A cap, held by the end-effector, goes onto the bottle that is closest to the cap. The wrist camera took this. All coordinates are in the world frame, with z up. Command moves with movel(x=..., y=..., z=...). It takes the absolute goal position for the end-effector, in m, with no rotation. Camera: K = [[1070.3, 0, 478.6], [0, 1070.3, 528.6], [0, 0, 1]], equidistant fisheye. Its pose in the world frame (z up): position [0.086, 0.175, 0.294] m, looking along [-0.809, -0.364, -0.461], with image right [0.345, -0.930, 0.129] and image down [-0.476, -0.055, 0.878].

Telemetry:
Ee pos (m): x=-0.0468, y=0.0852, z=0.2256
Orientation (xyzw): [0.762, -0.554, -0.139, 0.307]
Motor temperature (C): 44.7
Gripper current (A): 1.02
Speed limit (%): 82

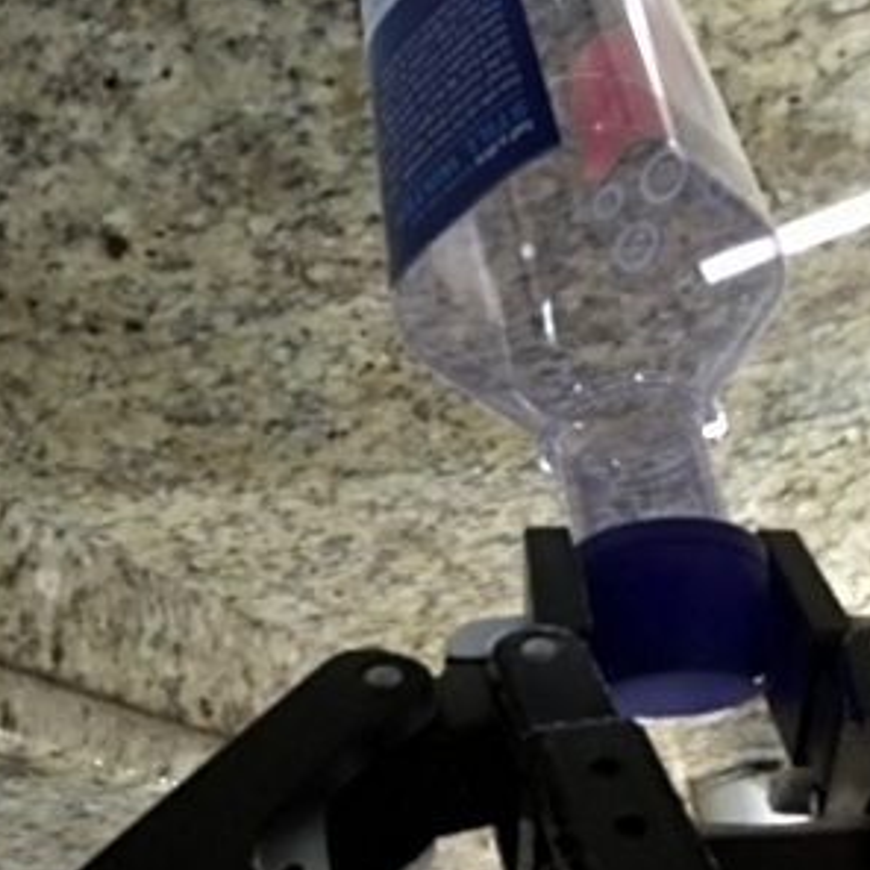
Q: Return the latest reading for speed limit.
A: 82%
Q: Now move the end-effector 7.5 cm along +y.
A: movel(x=-0.0468, y=0.1602, z=0.2256)
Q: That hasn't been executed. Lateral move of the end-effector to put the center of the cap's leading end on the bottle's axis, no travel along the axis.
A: movel(x=-0.0494, y=0.0845, z=0.2256)
